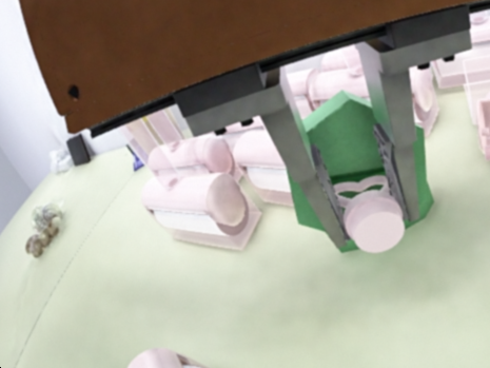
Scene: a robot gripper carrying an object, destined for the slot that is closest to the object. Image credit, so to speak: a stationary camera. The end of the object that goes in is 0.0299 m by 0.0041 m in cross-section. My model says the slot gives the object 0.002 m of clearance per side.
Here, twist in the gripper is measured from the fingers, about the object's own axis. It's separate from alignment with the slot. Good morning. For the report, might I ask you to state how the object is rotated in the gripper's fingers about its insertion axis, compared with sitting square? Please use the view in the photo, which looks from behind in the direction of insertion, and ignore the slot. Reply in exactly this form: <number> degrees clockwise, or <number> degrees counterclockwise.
9 degrees clockwise

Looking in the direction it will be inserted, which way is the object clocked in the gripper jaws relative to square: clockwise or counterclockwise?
Clockwise

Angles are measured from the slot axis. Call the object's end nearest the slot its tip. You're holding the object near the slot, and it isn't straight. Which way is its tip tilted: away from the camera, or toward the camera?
toward

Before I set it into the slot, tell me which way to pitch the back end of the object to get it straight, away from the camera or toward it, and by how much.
Toward the camera by 5°

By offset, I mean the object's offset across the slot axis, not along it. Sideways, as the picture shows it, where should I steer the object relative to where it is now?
Further right

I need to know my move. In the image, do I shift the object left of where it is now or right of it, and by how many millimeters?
Right of it, 1.8 mm

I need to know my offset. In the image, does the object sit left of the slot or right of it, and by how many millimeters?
Left of it, 1.8 mm
